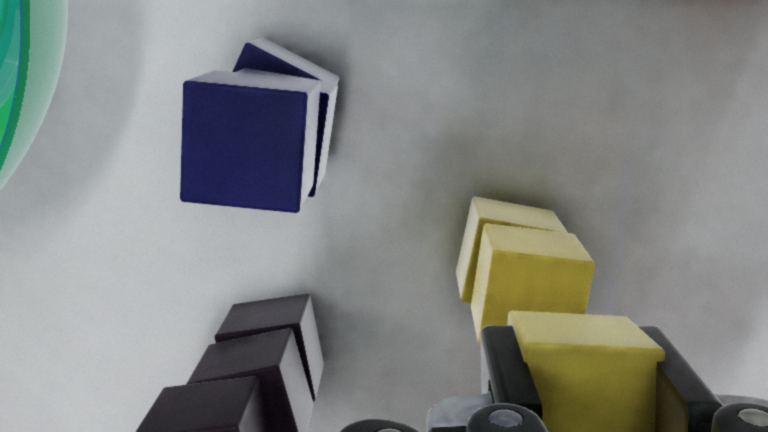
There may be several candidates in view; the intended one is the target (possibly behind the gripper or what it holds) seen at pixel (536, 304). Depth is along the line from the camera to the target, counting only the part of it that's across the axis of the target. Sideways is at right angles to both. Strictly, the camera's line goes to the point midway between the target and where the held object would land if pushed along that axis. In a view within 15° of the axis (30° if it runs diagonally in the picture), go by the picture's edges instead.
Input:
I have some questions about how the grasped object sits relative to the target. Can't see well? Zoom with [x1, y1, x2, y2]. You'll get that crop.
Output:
[400, 152, 680, 432]
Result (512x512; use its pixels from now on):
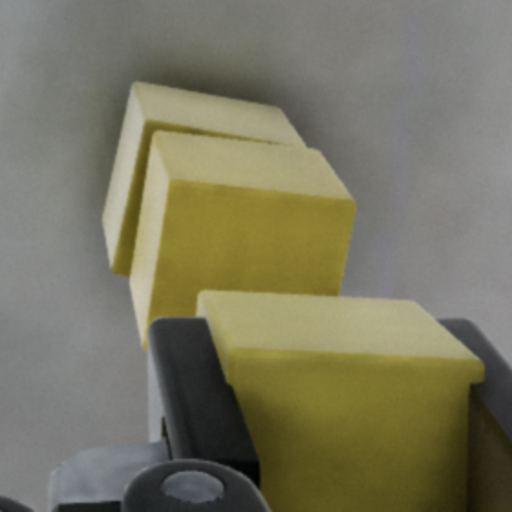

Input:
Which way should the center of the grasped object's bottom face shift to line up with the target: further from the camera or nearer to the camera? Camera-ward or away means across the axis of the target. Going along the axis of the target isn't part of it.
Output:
nearer

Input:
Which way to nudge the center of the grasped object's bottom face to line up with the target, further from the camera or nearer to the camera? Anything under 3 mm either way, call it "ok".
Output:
nearer

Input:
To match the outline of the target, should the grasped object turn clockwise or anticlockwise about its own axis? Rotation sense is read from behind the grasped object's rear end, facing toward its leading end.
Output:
clockwise
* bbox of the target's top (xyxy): [141, 178, 360, 376]

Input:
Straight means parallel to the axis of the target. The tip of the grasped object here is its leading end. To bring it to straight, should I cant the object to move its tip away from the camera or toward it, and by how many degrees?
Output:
Tip toward the camera, 8°

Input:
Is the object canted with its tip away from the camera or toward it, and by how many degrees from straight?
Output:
Tip away from the camera, 8°
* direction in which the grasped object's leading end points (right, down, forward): [0.02, -0.12, 0.99]
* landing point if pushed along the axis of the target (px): (259, 306)

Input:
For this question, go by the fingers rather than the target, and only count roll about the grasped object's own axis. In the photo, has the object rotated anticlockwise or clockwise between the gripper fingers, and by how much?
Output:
It has rotated 3° clockwise between the fingers.
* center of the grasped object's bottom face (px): (298, 399)
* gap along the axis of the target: 28.1 mm
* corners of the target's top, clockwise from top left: (169, 178), (360, 201), (325, 376), (141, 354)
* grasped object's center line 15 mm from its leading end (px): (326, 442)

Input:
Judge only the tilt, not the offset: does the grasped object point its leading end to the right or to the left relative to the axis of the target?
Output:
left

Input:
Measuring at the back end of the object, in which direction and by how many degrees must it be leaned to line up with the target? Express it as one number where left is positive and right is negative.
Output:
+4°
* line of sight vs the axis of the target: 23°
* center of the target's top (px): (248, 279)
